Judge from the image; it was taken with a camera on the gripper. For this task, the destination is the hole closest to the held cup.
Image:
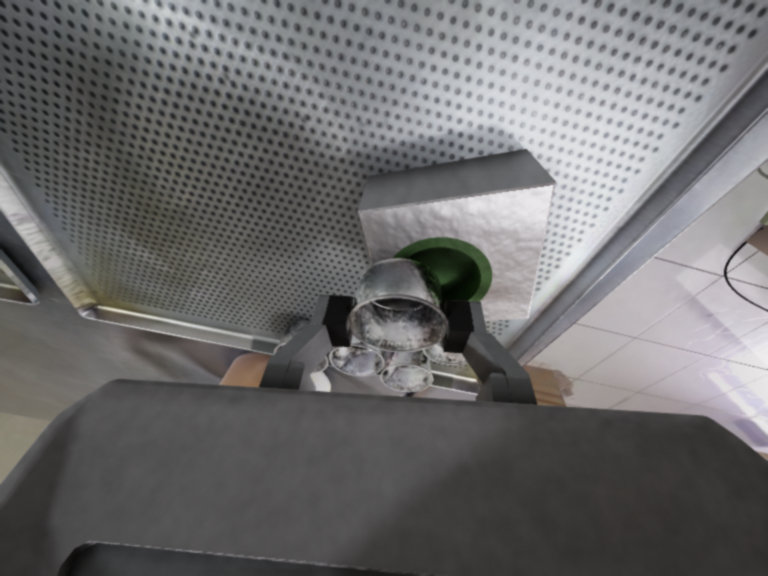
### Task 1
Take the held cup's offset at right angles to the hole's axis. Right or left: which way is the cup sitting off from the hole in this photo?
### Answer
left
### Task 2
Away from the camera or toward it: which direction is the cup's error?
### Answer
Toward the camera.
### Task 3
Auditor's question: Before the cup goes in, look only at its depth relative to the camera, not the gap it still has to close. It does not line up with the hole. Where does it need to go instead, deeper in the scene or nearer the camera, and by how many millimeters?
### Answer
Deeper in the scene, 2 mm
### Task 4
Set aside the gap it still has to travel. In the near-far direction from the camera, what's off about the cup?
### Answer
It's too near the camera.
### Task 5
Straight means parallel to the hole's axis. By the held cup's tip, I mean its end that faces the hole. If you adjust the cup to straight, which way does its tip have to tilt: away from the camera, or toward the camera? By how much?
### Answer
Away from the camera, 6 degrees
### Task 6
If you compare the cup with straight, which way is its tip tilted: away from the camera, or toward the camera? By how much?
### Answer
Toward the camera, 6 degrees
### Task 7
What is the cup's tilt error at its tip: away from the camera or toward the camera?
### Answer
The tip is off by 6° toward the camera.
